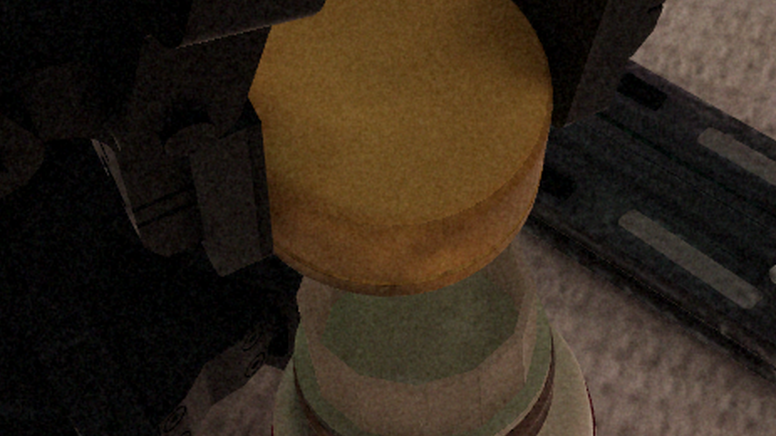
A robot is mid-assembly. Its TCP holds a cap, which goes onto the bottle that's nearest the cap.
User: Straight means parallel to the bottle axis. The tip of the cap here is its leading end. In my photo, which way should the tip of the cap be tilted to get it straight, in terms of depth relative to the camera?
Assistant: Toward the camera
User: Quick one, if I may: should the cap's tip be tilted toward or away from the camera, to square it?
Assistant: Toward
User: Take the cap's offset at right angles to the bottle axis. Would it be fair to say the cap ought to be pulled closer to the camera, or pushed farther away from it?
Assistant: pulled
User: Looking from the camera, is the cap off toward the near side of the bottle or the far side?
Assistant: Far side
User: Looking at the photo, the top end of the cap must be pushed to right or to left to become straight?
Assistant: left
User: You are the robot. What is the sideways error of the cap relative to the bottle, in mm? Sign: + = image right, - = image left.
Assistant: -1.8 mm
